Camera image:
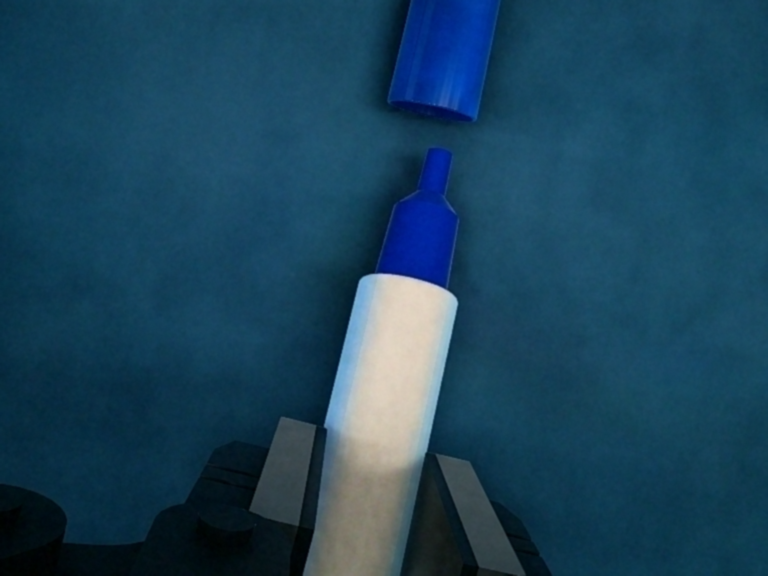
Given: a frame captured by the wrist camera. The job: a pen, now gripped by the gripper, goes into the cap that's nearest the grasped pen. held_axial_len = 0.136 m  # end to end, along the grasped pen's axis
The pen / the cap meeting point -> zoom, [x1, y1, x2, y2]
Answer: [310, 10, 640, 340]
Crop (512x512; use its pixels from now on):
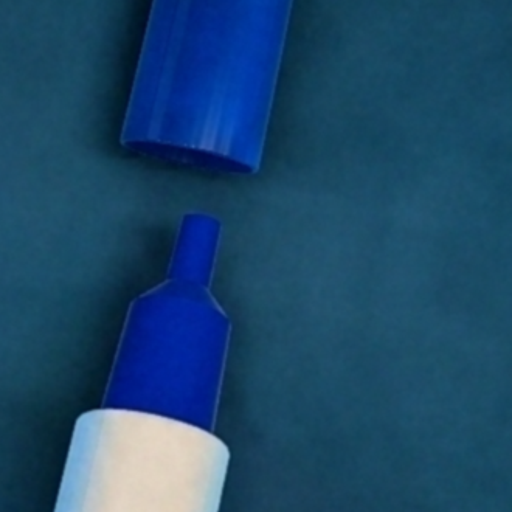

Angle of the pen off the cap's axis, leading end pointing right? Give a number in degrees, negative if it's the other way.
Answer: 0

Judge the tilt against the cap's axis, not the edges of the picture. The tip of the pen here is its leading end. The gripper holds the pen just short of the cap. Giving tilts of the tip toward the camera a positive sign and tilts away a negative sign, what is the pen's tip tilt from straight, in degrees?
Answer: -20°

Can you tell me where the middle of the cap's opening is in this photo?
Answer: (188, 157)

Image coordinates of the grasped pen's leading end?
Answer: (201, 222)

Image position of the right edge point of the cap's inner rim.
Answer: (252, 171)

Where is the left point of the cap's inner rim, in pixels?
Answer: (124, 143)

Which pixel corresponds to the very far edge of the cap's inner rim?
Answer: (187, 165)

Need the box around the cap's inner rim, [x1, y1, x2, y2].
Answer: [124, 141, 253, 173]

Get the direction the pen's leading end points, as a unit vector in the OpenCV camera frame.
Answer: [0.22, -0.95, 0.24]

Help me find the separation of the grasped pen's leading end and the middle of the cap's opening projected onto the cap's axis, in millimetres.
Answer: 6

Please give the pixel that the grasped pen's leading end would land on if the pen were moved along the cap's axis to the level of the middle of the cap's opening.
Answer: (215, 159)

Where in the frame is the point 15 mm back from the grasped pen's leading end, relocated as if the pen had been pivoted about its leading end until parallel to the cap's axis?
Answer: (168, 370)
